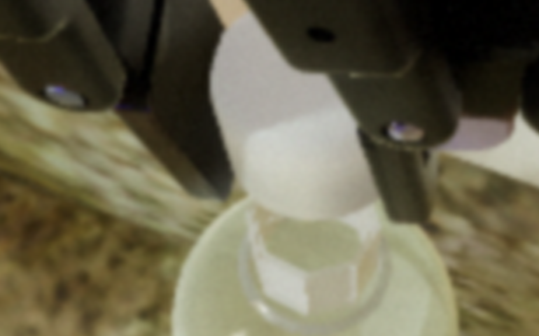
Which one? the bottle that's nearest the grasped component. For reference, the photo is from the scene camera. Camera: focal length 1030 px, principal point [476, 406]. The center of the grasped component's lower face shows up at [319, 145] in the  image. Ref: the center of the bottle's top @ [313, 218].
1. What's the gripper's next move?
Swing the grasped component's back end 6 degrees right and 5 degrees closer to the camera, pivoting on its leading end. Shift the grasped component 1.3 mm left and 5.6 mm closer to the camera. Then slide it straight on.
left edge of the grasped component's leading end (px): [229, 151]
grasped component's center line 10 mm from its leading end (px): [311, 104]
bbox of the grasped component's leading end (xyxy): [230, 74, 407, 221]
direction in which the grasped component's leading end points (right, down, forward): [-0.02, 0.38, 0.93]
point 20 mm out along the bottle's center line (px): [311, 156]
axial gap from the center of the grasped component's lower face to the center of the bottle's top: 13.7 mm
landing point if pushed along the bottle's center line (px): [320, 189]
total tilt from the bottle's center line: 8 degrees
